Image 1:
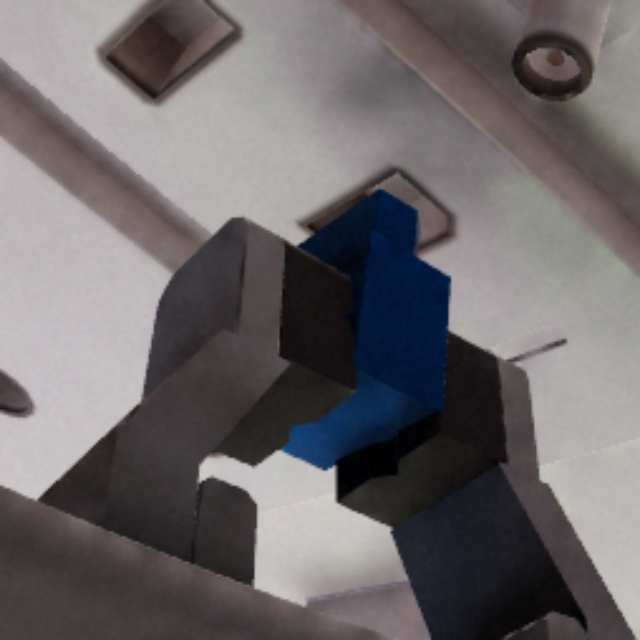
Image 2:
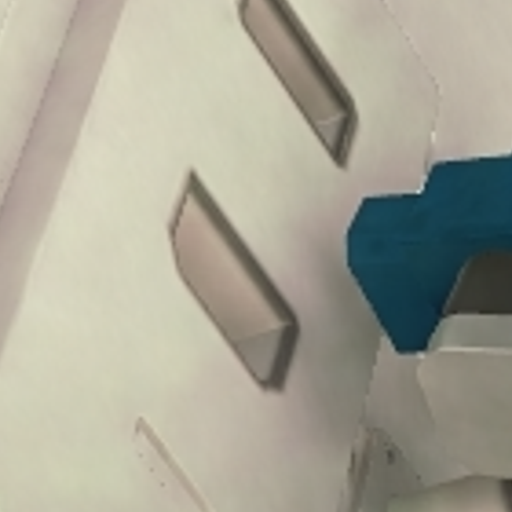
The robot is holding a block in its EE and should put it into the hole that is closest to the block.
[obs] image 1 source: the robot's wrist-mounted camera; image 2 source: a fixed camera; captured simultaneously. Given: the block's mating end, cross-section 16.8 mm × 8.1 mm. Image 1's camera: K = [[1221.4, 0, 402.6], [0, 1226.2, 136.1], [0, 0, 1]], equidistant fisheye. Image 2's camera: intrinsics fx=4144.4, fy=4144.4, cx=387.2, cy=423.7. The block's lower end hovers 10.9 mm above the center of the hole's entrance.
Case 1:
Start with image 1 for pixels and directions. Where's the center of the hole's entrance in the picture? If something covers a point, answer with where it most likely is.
(380, 227)
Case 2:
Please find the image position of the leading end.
(361, 233)
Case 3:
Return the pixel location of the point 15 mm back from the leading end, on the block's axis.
(347, 339)
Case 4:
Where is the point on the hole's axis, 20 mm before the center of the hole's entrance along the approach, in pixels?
(330, 346)
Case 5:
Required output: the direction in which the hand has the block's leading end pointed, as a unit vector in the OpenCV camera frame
[0.08, -0.74, 0.66]
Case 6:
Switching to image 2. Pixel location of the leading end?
(384, 282)
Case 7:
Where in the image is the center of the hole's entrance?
(233, 289)
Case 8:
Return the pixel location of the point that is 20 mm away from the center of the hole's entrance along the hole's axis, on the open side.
(405, 231)
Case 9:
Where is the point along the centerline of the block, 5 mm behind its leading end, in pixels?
(427, 279)
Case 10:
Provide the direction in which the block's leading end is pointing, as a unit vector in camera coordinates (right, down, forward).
[-0.86, 0.06, 0.51]
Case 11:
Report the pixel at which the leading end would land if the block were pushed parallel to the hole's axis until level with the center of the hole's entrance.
(293, 313)
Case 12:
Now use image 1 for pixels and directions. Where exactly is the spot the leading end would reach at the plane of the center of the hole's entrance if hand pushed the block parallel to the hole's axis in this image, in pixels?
(389, 169)
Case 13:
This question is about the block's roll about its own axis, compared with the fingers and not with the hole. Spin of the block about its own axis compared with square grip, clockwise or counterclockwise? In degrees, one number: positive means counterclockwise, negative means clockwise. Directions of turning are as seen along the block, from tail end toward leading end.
0
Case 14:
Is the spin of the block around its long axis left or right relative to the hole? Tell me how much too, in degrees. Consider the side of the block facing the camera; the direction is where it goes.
1° left
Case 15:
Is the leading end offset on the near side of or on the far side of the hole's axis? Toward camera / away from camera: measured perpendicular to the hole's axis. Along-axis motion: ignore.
Near side
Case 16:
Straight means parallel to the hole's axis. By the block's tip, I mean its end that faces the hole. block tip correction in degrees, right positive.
13
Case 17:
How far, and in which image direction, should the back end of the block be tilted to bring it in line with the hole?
13° to the left
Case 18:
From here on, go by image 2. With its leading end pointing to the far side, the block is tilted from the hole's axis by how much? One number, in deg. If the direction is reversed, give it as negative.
6
